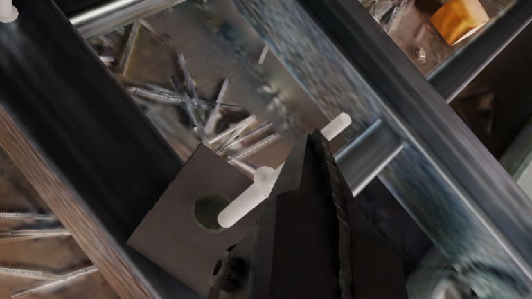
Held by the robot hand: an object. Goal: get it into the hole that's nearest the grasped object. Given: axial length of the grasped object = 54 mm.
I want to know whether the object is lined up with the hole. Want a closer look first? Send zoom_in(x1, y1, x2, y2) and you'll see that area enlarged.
zoom_in(160, 130, 290, 260)
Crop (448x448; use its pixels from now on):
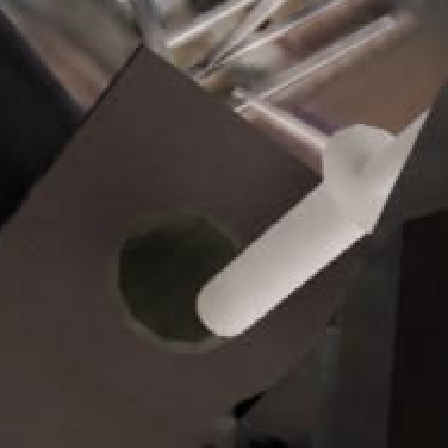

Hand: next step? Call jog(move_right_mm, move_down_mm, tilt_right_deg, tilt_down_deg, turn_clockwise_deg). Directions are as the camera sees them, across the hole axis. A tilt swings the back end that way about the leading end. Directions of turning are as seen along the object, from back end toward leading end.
jog(-3.3, -2.5, -6, 7, 0)

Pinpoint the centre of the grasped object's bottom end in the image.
(223, 309)

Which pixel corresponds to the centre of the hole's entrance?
(182, 277)

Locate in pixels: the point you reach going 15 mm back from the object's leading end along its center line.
(313, 232)

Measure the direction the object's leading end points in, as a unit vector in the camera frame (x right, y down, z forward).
[-0.51, 0.48, 0.71]

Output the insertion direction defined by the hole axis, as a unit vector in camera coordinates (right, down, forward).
[-0.42, 0.41, 0.81]

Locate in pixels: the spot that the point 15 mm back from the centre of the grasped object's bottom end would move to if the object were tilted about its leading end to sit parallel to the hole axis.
(293, 250)

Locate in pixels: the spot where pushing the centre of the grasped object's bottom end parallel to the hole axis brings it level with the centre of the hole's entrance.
(219, 312)
